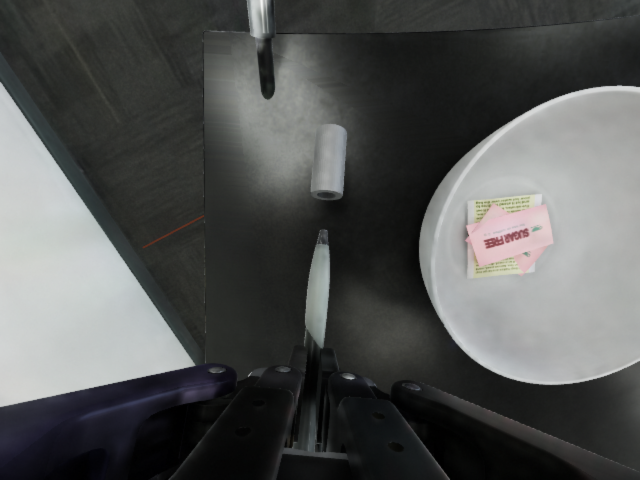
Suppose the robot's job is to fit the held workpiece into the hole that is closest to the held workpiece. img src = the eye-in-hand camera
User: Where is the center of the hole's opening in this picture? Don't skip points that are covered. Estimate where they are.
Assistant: (326, 195)
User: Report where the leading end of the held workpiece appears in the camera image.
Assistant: (323, 230)
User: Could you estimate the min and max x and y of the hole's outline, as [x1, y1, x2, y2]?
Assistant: [316, 192, 336, 198]
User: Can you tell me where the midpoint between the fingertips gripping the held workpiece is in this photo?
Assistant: (310, 370)
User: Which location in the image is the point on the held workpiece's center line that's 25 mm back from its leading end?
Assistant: (319, 277)
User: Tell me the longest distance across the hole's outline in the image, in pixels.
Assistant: 19
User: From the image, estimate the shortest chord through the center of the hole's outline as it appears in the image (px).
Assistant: 6
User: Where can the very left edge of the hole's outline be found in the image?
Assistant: (316, 194)
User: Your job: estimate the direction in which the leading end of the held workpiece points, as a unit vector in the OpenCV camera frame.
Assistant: [0.09, -0.97, 0.24]
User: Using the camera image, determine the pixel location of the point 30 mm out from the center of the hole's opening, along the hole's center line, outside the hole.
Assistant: (322, 248)
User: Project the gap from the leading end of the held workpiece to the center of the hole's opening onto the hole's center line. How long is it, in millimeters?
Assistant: 21.1 mm
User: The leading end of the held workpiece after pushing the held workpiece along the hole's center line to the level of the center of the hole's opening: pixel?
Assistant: (326, 192)
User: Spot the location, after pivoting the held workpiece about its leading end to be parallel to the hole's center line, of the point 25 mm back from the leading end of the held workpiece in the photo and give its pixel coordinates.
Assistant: (320, 277)
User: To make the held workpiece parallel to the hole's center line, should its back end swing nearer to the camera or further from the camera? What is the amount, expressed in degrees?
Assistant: 6° further
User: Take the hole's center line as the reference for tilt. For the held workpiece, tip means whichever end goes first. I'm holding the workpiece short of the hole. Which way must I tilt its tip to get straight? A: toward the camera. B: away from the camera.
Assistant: A
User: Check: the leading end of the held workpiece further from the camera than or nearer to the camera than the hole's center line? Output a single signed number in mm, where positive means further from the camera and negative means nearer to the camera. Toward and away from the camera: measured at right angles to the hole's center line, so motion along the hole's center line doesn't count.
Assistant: -5.7
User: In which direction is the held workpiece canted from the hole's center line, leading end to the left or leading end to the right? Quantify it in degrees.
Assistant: 1° right
